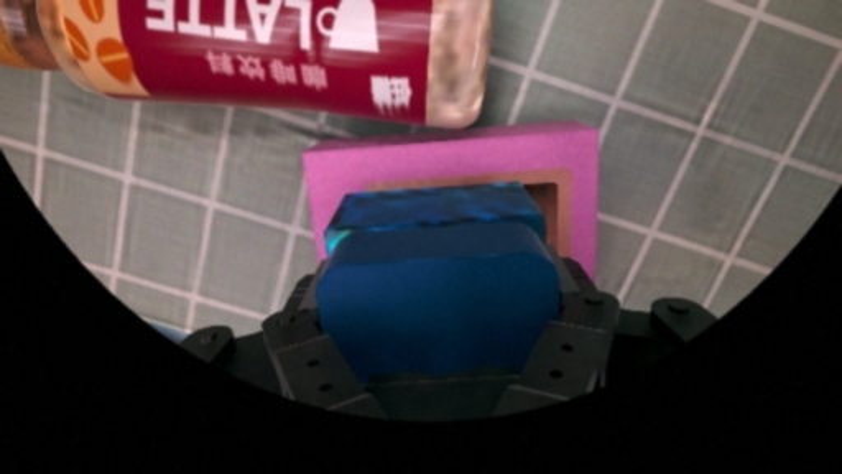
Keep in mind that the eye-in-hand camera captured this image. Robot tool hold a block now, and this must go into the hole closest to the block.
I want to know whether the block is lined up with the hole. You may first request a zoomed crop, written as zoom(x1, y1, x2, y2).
zoom(230, 50, 650, 470)
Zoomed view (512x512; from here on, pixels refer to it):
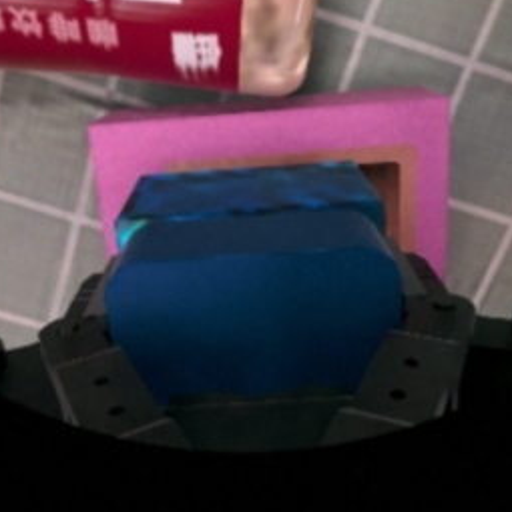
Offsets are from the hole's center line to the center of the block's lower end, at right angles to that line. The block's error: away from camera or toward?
Toward the camera.
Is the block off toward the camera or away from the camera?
toward the camera
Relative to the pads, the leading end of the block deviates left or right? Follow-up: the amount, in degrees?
Left, 0.2°
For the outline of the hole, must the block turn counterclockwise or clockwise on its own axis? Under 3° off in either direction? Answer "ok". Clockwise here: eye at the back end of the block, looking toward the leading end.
ok
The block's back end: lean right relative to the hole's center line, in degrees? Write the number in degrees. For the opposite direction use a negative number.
+0.8
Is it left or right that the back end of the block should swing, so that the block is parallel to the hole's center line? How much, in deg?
Left, 0.8°
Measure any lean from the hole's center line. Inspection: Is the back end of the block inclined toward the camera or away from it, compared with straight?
The back end is inclined 2.8° away from the camera.
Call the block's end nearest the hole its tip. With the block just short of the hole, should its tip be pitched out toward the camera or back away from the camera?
Back away from the camera
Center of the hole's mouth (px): (295, 270)
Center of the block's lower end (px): (253, 266)
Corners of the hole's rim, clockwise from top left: (181, 177), (399, 161), (399, 355), (202, 366)
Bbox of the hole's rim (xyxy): [181, 161, 399, 366]
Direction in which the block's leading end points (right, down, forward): [0.01, -0.35, 0.94]
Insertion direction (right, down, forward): [0.03, -0.31, 0.95]
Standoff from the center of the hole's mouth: 7 mm
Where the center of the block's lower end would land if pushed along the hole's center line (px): (252, 258)
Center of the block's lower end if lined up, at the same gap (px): (296, 278)
